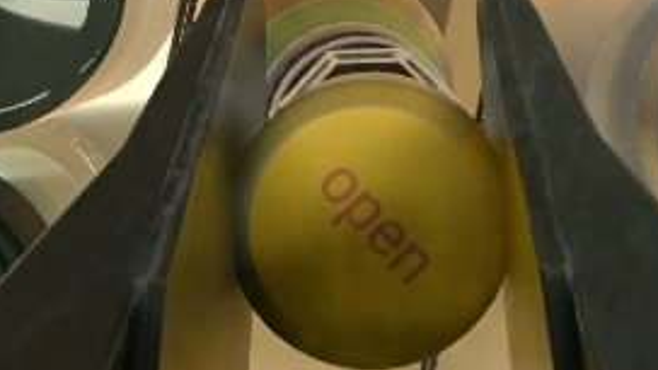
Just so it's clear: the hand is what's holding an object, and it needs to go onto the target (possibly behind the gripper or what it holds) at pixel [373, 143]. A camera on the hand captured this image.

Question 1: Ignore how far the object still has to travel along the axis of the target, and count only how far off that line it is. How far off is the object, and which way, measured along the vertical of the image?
6 mm toward the bottom
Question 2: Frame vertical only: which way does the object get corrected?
Toward the top
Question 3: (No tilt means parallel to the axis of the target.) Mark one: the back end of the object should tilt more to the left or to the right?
right
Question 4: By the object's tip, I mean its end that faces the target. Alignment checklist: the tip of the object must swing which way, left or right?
left
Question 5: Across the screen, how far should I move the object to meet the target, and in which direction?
2 mm to the right
